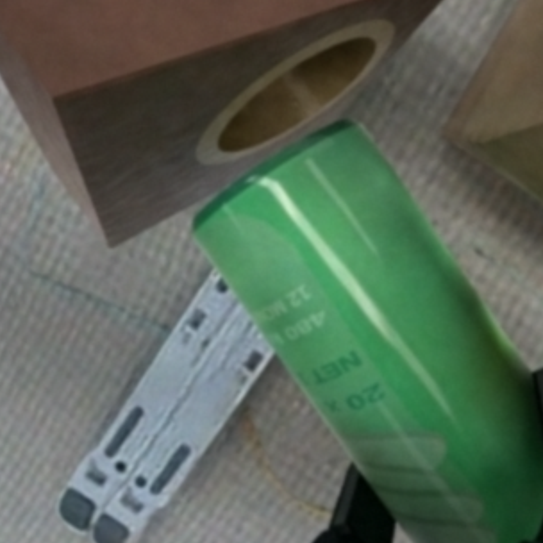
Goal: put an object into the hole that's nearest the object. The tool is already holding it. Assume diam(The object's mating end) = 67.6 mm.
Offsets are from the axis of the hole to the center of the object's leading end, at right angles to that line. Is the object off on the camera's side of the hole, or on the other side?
the camera's side

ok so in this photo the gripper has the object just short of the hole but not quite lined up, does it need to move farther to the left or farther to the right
farther to the right
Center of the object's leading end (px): (276, 172)
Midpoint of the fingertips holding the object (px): (462, 422)
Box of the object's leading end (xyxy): [189, 116, 355, 227]
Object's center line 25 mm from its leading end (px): (318, 232)
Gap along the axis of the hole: 18.9 mm
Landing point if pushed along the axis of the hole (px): (244, 127)
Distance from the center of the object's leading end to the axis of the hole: 23.8 mm
